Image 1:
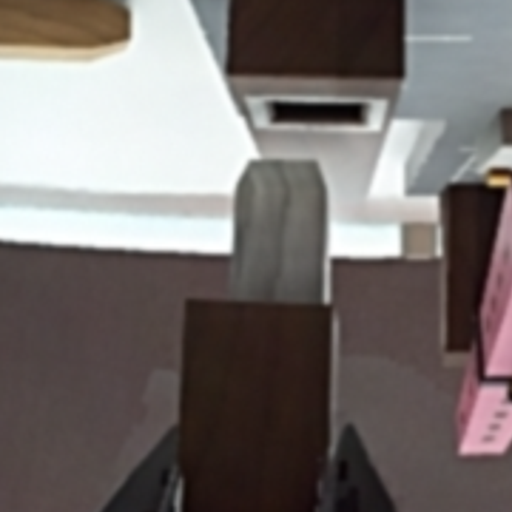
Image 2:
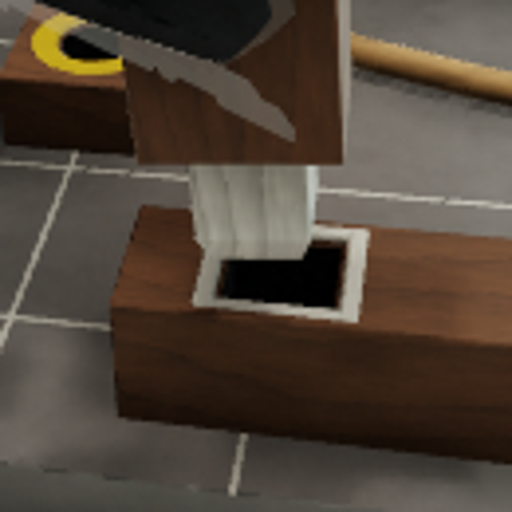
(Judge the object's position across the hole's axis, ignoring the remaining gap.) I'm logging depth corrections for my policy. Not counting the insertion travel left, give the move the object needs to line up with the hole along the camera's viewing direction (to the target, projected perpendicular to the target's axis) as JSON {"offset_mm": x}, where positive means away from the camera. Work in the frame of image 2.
{"offset_mm": 3.0}
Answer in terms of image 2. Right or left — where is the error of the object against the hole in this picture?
Left
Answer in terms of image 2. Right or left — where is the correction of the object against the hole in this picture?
Right
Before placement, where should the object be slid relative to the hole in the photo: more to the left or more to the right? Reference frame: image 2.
It should be slid more to the right.
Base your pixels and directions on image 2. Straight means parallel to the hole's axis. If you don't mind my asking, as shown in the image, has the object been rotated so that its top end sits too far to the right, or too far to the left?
Its top end sits 4° too far to the left.
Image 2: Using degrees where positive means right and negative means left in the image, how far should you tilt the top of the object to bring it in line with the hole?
4°
